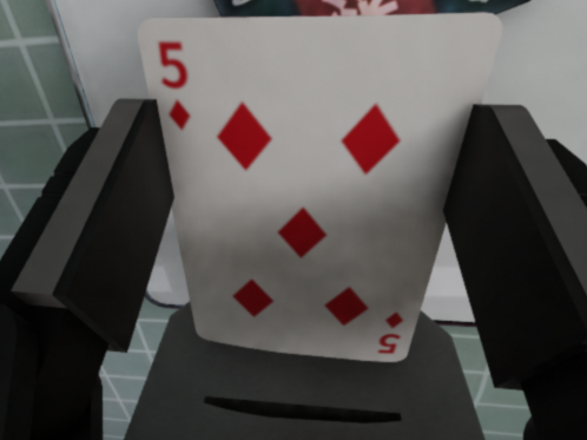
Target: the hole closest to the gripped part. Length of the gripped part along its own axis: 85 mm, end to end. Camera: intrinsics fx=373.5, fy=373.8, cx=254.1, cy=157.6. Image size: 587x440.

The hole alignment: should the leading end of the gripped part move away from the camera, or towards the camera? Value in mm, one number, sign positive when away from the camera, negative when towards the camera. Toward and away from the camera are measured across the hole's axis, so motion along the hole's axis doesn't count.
-3.2

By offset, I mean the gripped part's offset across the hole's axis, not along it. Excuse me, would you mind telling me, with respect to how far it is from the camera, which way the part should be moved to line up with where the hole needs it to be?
Nearer the camera

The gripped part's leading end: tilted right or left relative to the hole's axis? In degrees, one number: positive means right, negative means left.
-3

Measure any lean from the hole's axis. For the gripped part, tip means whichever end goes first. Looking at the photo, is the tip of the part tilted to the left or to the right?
To the left.
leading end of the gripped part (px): (296, 351)
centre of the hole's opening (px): (298, 412)
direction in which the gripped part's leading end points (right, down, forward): [0.03, 0.85, 0.52]
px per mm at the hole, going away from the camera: 3.7
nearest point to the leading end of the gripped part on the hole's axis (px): (296, 363)
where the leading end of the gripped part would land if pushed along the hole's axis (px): (299, 400)
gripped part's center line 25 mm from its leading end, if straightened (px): (293, 288)
